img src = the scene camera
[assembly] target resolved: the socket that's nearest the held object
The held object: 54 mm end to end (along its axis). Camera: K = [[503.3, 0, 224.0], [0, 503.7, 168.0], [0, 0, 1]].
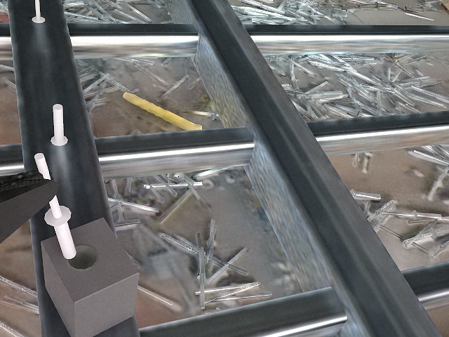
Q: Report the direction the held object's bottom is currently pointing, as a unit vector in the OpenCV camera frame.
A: [-0.05, 0.68, 0.73]
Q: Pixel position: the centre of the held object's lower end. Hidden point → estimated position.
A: (69, 253)
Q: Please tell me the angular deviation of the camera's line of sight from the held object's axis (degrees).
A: 35
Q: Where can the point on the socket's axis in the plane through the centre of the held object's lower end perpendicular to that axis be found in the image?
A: (82, 254)
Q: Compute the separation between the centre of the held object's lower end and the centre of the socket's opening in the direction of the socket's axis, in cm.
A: 0.16
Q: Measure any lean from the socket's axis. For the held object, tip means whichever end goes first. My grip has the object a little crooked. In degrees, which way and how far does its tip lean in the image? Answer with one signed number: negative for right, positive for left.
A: -9°
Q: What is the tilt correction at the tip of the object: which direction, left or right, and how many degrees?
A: Left, 9°
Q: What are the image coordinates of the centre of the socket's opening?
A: (82, 257)
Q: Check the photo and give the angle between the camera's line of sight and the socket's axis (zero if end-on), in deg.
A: 34
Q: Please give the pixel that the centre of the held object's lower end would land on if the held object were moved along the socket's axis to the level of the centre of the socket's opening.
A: (69, 256)
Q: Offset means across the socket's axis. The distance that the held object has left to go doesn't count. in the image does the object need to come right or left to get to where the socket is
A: right
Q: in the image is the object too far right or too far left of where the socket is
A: too far left
